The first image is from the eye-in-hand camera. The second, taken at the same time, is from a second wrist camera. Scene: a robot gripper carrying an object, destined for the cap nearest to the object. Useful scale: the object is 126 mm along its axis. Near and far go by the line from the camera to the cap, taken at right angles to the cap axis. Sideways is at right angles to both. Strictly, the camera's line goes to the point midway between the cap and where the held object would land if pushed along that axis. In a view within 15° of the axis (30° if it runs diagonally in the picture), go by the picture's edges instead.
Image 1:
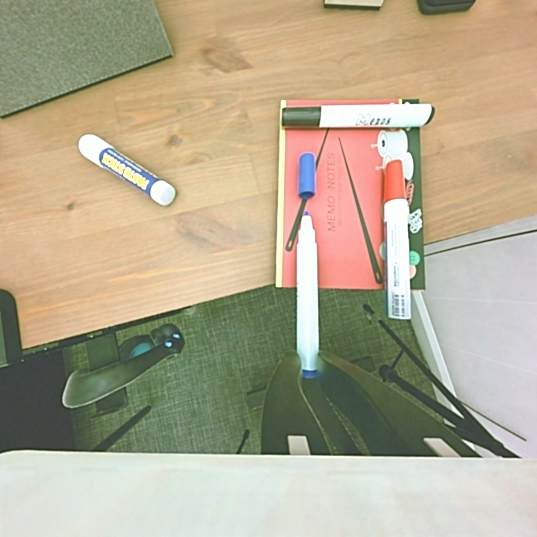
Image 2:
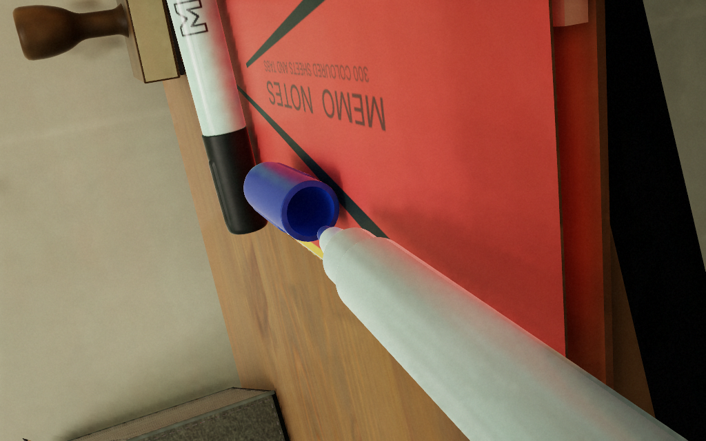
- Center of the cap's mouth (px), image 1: [306, 195]
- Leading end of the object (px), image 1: [306, 211]
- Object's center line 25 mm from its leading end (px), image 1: [306, 239]
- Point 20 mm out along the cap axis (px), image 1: [306, 217]
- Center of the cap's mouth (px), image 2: [310, 211]
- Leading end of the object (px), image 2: [324, 233]
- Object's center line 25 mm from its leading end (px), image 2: [365, 268]
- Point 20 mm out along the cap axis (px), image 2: [344, 231]
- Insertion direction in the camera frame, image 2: [-0.42, -0.22, 0.88]
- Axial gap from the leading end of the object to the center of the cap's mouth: 15.7 mm
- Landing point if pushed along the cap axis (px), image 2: [299, 217]
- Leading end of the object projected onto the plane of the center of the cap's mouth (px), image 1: [306, 193]

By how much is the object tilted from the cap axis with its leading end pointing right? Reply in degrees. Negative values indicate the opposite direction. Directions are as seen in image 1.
-1

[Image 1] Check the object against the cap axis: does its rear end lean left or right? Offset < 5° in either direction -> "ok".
ok

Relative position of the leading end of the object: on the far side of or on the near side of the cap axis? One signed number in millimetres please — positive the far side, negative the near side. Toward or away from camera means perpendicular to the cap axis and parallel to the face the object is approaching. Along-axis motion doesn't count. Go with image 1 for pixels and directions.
-3.2

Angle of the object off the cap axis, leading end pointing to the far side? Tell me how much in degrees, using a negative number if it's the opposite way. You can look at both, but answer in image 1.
+5

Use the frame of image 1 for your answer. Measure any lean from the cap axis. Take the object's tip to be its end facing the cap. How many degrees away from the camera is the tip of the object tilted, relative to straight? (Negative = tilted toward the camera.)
5°

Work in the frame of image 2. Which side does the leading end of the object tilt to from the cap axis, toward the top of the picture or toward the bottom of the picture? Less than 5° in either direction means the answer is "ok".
ok

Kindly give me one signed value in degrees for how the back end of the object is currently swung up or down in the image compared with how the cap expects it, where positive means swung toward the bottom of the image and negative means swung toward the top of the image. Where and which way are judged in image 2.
+3°

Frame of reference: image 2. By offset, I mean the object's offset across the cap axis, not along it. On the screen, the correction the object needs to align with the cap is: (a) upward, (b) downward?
(a) upward

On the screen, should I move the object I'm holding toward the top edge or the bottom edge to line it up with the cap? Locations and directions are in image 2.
top
